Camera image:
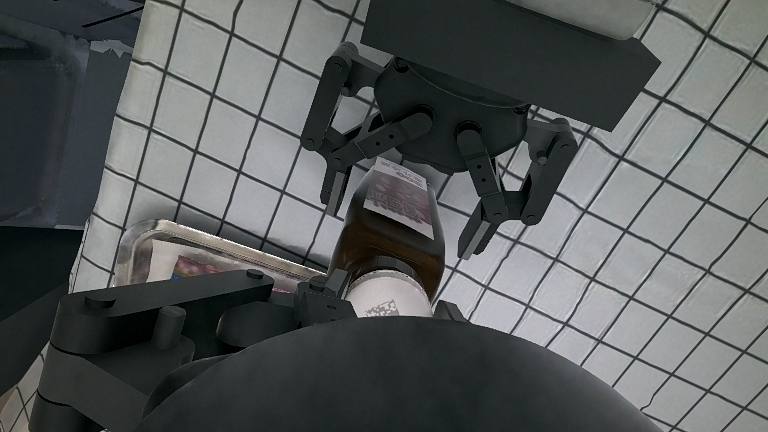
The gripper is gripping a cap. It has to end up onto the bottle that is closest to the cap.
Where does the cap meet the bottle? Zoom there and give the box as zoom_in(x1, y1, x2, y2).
zoom_in(290, 220, 470, 400)
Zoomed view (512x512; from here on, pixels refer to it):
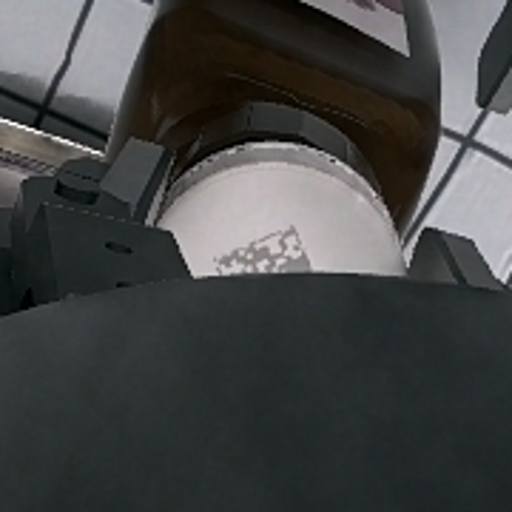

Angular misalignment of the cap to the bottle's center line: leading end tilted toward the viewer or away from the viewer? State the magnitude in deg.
away, 17°

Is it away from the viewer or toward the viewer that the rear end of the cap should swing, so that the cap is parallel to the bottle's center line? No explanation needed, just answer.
away
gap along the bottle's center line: 18.3 mm

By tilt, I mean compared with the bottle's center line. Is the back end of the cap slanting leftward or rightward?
It slants rightward.

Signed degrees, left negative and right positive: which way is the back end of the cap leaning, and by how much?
+3°
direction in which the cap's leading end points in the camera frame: [-0.01, -0.04, 1.00]
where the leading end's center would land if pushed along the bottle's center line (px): (278, 209)
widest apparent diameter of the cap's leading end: 262 px
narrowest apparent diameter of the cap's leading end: 257 px
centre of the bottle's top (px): (265, 220)

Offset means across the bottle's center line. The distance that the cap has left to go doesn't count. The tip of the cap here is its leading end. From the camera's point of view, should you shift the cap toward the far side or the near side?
The far side
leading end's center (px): (271, 271)
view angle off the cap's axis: 15°
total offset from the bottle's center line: 2.9 mm
